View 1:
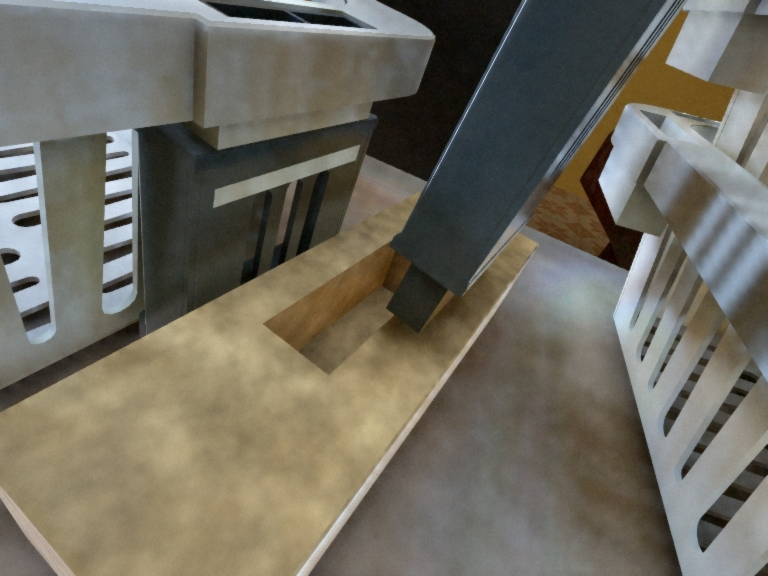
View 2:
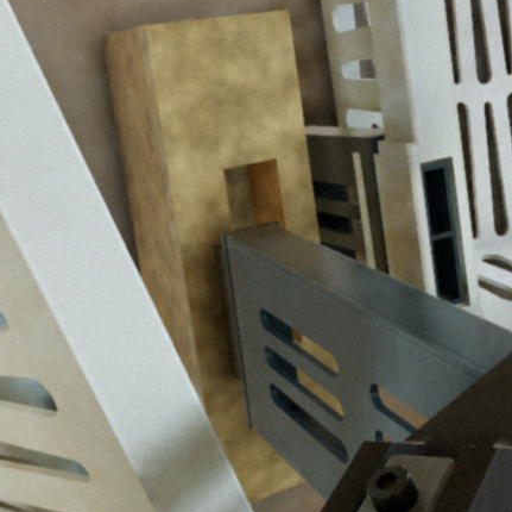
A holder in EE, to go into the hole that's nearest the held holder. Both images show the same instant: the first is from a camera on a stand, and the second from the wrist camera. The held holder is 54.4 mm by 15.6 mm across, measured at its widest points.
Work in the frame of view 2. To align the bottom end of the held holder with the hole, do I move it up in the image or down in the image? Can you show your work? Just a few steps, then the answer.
Leading end at [237, 306], hole at [263, 258]
Gap along the axis ≈ 2.0 mm
Pushed straight in, it lands at [234, 305]
Its miss has a component of 54.3 px down in the image
Scale that way ≈ 3.48 px/mm
Offset = 54.3 / 3.48 = 15.6 mm
=> up
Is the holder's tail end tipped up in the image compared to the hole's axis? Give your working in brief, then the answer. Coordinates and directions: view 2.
Leading end at [237, 306]
50 mm back along its center line: [311, 359]
If it were straight, that would be at [324, 340]
The difference has a component of 21.8 px down in the image
At about 4.23 px/mm, that's 21.8 / 4.23 = 5.2 mm
Its tail end leans asin(5.2 / 50) = 6° that way, so its leading end points up in the image
=> no
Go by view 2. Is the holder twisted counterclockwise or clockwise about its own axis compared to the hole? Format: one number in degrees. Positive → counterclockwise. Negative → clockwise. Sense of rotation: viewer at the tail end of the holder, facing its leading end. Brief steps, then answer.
Across its leading end, its midline runs from [222, 310] to [251, 302]
Matched to the hole, that would run from [222, 310] to [251, 303]
So it's rolled about 1° counterclockwise
=> 1
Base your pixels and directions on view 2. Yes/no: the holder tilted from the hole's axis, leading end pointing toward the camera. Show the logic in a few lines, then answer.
If it were straight, the holder would be seen about 27° from end-on
It's seen about 26° from end-on
Its tail end leans 27 - 26 = 1° toward the camera, so its leading end points away from the camera
=> no
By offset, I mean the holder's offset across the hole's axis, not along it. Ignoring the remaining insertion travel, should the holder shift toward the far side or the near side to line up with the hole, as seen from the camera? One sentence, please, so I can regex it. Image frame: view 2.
It should shift toward the far side.
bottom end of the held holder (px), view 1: [436, 287]
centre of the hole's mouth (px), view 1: [373, 288]
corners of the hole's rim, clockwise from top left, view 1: [262, 323], [402, 233], [450, 263], [328, 375]
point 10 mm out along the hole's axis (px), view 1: [385, 255]
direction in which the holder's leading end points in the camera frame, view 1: [-0.39, 0.72, 0.58]
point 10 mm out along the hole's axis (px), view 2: [279, 262]
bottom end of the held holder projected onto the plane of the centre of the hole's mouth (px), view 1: [433, 293]
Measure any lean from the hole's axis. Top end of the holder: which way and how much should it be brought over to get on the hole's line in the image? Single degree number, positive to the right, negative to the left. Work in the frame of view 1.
-6°
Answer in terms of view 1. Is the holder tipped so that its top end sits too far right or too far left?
right
